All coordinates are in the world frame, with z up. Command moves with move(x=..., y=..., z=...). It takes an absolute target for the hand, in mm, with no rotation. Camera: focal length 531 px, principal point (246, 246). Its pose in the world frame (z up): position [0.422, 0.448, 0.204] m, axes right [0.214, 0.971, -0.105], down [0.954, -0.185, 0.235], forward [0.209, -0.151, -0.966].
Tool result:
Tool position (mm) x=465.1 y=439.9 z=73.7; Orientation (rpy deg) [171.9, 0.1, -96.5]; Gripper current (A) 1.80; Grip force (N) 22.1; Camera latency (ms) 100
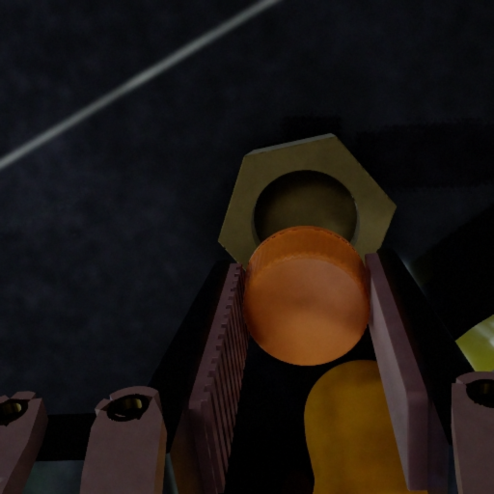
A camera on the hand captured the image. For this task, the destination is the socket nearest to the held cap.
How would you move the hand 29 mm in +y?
move(x=465.1, y=468.9, z=73.7)
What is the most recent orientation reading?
[171.9, 0.1, -96.5]
